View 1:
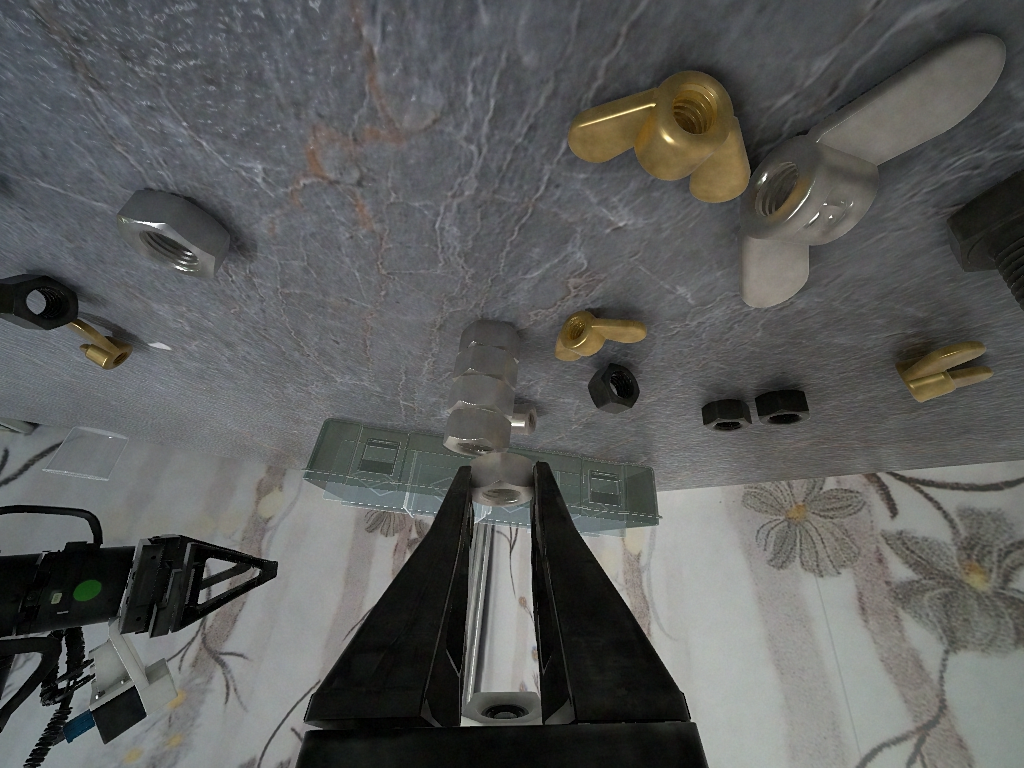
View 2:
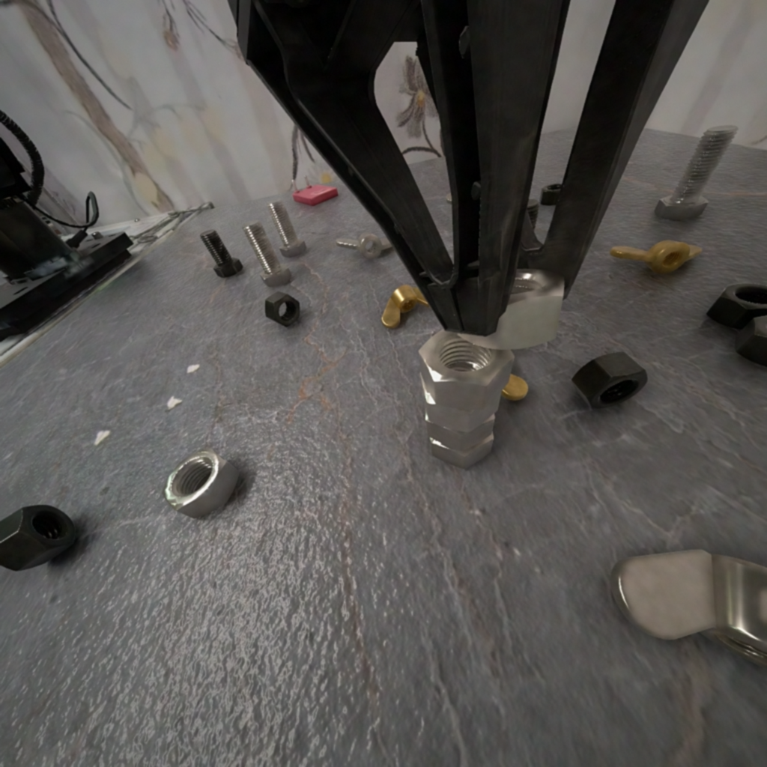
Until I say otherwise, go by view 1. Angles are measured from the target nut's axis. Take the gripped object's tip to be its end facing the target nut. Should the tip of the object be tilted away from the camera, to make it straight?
No

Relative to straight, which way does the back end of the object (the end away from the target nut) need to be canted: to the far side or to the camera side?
Far side

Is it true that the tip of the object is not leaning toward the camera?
Yes

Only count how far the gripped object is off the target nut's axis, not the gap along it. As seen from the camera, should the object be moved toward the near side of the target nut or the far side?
near

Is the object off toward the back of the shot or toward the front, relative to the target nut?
Toward the back

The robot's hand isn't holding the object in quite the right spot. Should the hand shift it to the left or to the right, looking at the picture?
It should shift it to the left.

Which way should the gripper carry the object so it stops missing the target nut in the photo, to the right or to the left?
It should carry it to the left.

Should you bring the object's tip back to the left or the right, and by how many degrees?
The right, 6°

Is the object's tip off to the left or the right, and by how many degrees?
The left, 6°

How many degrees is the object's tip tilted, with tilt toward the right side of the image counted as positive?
-6°
